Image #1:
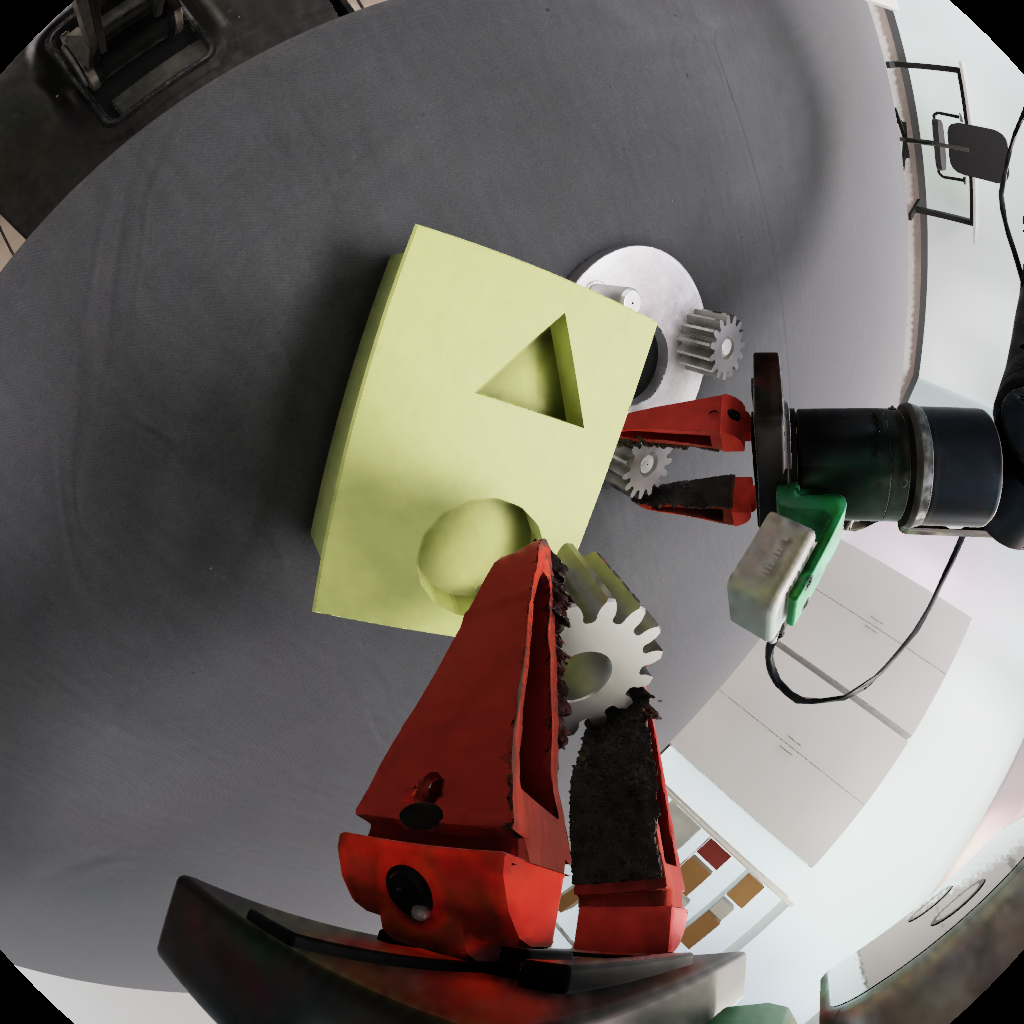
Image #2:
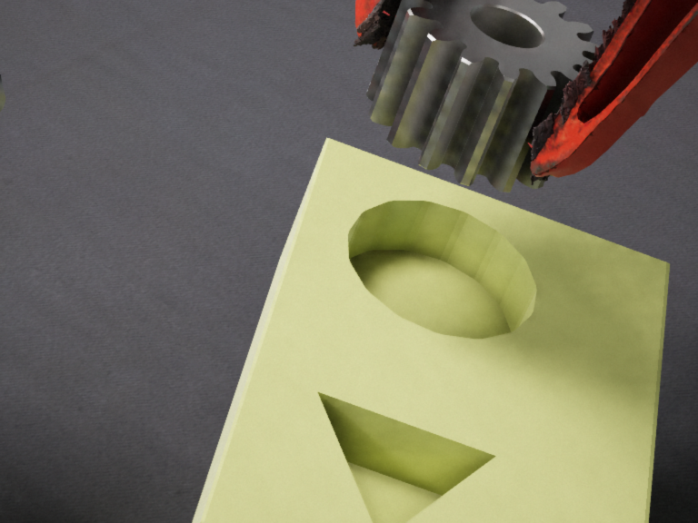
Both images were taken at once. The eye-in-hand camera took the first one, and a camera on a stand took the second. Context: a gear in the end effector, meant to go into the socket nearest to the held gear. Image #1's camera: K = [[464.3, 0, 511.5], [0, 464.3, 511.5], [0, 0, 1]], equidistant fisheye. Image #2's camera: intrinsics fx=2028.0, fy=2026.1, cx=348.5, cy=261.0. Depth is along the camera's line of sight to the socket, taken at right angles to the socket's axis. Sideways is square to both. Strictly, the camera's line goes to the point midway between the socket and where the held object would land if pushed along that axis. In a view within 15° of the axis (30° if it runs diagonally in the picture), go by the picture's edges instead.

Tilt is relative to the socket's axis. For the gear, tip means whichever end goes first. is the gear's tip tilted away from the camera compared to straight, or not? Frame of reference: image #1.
no

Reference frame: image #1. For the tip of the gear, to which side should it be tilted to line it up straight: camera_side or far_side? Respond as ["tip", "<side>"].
["tip", "far_side"]

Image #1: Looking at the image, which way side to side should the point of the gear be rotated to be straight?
Left

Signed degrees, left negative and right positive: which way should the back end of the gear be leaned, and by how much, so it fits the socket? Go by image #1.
+3°

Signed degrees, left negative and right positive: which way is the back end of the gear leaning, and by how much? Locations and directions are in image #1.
-3°

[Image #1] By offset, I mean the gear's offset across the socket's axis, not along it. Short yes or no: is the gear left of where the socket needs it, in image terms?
No

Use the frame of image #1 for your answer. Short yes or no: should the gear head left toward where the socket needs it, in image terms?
Yes

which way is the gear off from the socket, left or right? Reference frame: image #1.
right
